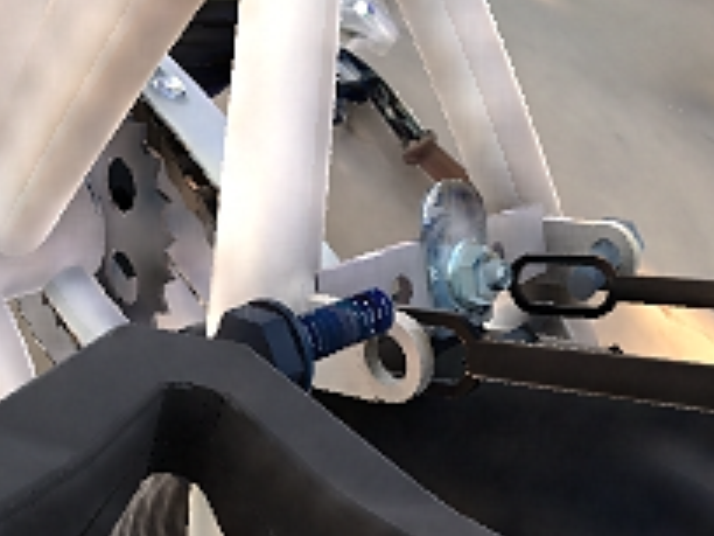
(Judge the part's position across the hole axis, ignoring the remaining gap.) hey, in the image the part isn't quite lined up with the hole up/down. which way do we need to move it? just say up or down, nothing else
down
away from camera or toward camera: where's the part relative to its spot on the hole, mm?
toward camera, 6.7 mm
